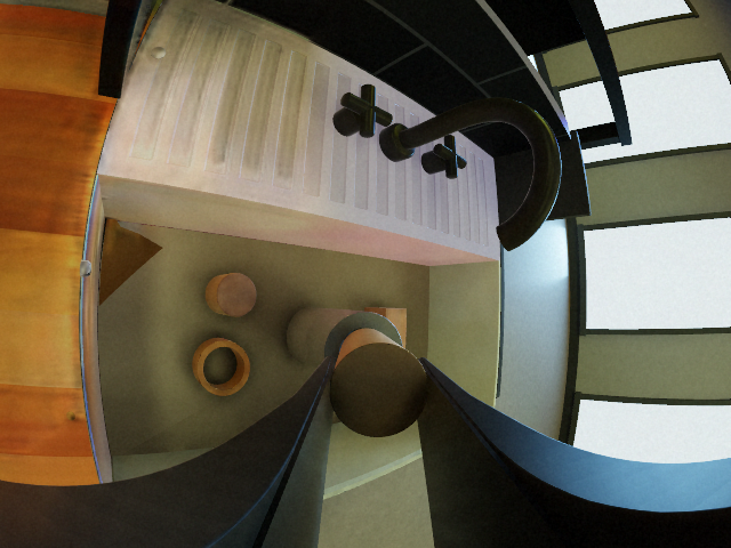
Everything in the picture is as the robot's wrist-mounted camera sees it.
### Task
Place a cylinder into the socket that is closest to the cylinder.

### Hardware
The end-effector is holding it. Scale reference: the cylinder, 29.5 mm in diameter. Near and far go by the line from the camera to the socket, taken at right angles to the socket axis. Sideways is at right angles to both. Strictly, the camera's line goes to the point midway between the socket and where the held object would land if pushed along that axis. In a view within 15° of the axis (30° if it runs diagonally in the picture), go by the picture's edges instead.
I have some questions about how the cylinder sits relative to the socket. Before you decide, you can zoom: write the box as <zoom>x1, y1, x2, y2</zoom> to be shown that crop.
<zoom>250, 250, 520, 520</zoom>
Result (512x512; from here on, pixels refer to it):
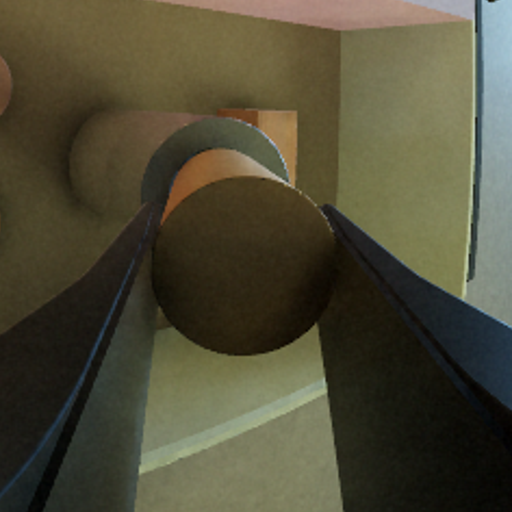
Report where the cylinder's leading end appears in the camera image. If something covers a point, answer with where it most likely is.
(221, 197)
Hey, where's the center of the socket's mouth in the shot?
(217, 196)
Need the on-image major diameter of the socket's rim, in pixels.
100
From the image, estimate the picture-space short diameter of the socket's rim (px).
94
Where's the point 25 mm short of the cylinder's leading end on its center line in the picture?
(225, 209)
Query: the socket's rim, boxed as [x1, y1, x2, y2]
[168, 146, 264, 244]
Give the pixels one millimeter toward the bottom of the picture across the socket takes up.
3.3
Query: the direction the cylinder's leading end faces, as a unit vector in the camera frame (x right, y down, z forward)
[-0.04, 0.12, 0.99]
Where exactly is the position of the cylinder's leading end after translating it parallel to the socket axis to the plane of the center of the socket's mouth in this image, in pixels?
(216, 195)
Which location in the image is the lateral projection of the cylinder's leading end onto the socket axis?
(221, 198)
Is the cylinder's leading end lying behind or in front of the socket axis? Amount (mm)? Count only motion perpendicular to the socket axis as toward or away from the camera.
0 mm
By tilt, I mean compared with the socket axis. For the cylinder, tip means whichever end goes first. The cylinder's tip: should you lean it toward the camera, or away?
toward
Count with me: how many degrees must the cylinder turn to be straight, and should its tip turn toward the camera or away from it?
15 degrees, toward the camera.
